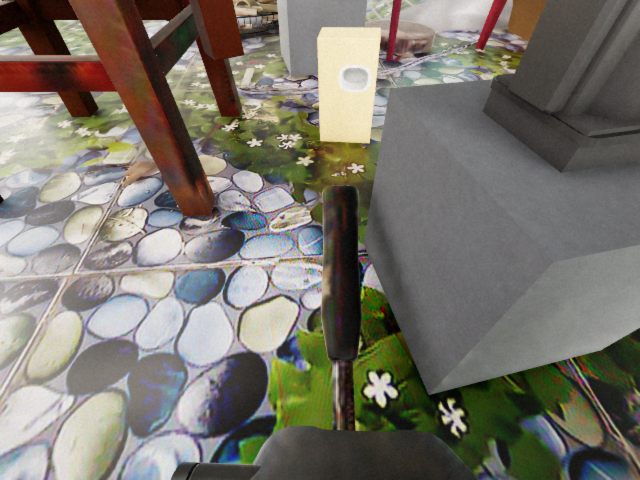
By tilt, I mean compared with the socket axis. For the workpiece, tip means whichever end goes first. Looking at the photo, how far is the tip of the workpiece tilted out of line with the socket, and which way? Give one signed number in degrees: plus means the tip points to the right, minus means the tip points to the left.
-6.4°

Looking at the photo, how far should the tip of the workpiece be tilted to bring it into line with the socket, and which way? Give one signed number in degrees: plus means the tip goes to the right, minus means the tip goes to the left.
6.4°

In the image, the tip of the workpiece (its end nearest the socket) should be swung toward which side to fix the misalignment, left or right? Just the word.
right

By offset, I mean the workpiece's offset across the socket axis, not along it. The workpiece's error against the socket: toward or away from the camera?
Away

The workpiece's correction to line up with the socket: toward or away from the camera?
Toward

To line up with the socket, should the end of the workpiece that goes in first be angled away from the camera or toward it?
away
